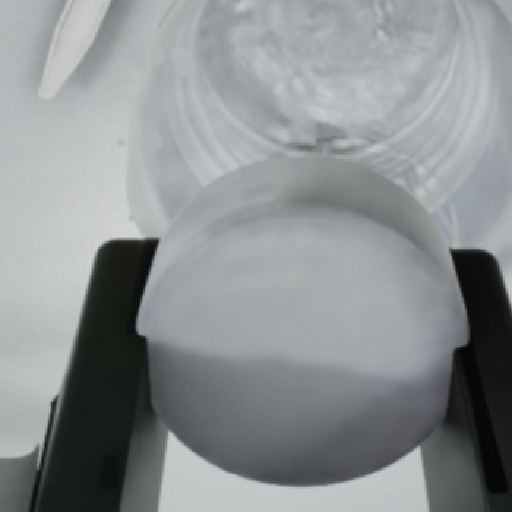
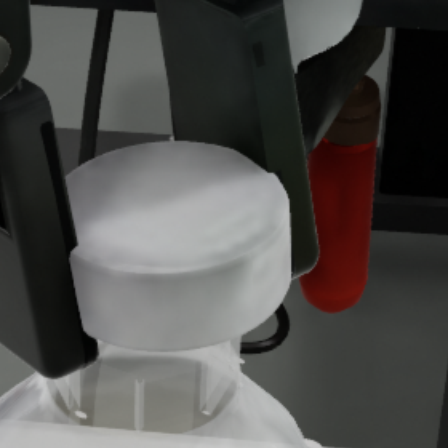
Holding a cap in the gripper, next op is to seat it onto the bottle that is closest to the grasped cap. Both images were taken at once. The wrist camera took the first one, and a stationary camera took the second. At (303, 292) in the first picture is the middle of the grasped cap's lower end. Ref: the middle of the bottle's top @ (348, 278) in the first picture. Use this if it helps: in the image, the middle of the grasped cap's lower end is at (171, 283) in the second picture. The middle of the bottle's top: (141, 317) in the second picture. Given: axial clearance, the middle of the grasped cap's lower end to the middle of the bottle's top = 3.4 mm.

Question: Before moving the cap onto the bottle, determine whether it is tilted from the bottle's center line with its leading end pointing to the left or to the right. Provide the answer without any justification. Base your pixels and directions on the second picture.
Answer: Right
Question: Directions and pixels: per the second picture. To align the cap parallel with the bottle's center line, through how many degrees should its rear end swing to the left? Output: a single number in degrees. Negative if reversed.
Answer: -4
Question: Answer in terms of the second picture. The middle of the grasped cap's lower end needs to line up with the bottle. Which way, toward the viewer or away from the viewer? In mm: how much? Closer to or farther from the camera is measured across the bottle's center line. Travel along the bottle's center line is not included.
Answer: 2.6 mm toward
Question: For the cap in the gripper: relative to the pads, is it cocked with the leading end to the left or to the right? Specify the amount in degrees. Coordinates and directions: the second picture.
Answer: 1° left
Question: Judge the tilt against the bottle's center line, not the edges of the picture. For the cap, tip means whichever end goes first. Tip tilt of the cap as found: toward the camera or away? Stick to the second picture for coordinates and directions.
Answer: As found, the tip is tilted 6° toward the camera.
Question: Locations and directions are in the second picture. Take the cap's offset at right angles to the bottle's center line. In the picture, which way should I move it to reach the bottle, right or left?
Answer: left
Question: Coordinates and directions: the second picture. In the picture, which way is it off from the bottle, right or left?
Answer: right
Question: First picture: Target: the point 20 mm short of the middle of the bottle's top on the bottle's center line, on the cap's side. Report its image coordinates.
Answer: (354, 368)
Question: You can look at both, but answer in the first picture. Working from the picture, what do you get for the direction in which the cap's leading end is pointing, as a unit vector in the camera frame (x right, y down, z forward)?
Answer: [-0.04, -0.45, 0.89]
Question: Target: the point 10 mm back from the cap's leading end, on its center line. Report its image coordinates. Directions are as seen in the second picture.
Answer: (166, 216)
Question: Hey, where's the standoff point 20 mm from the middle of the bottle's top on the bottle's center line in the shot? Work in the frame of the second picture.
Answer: (143, 190)
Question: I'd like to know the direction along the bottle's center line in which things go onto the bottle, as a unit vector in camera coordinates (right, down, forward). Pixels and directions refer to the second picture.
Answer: [0.00, 0.75, 0.66]
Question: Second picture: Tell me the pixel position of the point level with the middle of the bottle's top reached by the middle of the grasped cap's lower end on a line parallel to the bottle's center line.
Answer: (170, 304)
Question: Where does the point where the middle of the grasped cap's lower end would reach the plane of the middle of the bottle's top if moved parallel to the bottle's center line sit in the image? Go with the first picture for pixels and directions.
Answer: (304, 279)
